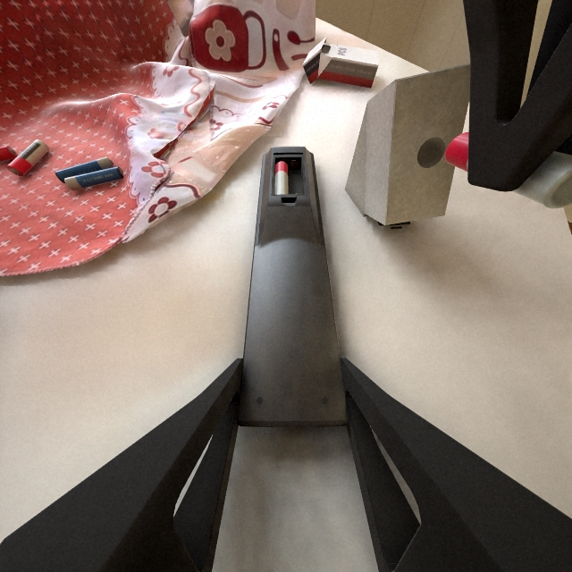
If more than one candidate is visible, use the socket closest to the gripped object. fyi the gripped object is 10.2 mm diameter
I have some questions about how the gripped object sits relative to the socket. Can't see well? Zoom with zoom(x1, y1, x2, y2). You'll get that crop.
zoom(360, 90, 500, 230)
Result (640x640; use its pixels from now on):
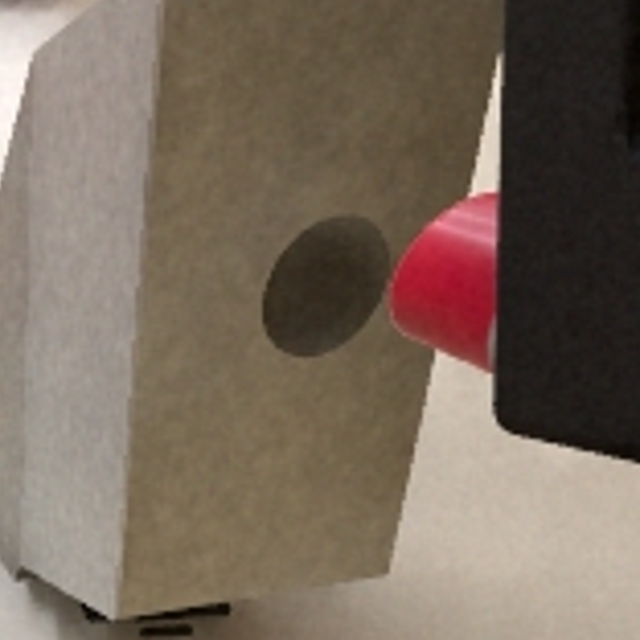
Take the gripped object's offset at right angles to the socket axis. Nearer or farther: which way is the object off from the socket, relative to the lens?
Nearer
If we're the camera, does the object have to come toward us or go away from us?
away from us
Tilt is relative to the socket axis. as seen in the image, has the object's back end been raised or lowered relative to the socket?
it's been lowered.
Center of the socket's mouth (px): (325, 288)
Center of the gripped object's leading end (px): (447, 265)
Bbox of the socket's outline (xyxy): [262, 214, 389, 357]
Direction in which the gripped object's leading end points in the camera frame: [0.00, -0.69, 0.73]
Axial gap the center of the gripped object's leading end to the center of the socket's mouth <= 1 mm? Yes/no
No
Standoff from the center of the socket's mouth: 34.9 mm
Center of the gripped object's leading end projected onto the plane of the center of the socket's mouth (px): (228, 288)
